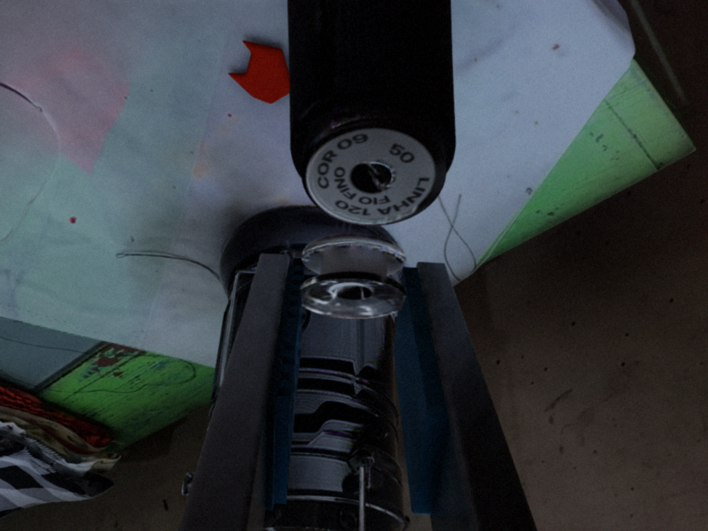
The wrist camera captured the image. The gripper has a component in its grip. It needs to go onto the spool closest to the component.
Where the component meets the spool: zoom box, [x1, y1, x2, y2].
[220, 60, 510, 350]
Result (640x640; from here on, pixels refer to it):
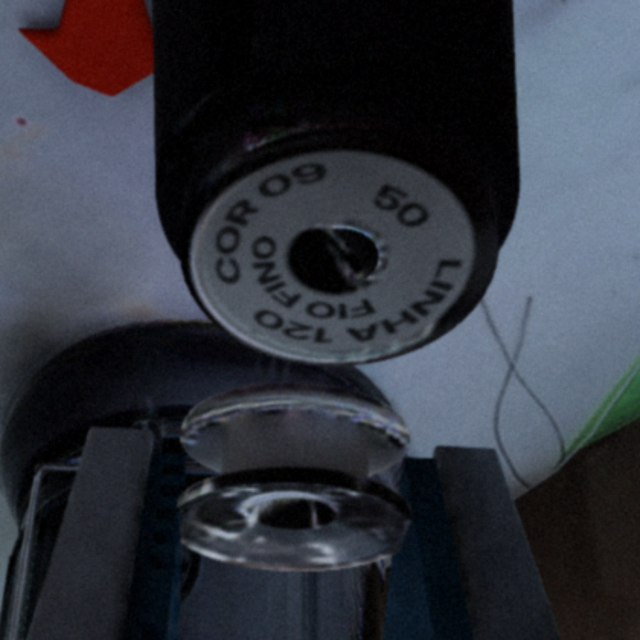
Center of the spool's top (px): (339, 258)
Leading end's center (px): (295, 432)
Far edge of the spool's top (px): (337, 368)
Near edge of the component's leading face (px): (292, 380)
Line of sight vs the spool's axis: 42.9°
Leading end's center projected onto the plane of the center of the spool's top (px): (296, 275)
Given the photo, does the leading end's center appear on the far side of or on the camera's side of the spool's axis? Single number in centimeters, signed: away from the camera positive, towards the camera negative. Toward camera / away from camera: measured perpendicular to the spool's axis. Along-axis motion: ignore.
0.2
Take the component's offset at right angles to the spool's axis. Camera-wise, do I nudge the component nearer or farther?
nearer
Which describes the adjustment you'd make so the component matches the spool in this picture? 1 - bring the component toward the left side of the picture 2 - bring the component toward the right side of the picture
2
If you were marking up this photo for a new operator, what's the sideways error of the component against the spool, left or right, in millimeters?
Left, 4 mm
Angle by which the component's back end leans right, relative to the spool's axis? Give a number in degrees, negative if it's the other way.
-1.1
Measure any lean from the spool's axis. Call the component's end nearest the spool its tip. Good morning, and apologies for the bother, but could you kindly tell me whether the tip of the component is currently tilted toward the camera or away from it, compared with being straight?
Toward
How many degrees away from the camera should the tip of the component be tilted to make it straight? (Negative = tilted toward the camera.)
15.8°
